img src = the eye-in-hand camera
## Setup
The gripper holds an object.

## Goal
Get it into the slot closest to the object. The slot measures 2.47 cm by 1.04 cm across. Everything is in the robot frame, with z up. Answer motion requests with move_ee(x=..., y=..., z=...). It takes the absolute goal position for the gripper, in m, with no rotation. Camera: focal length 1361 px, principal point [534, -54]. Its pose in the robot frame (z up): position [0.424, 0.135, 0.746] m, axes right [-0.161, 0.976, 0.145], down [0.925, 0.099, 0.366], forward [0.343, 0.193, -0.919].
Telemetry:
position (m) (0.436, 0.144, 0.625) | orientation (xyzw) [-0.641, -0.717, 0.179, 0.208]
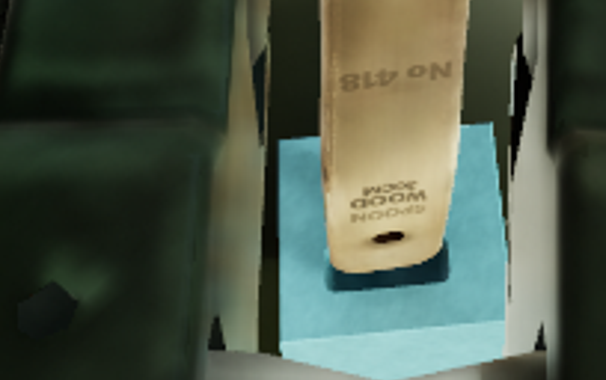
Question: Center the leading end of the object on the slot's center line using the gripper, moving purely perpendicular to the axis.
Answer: move_ee(x=0.436, y=0.144, z=0.625)

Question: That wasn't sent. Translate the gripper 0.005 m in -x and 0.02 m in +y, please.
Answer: move_ee(x=0.431, y=0.164, z=0.625)
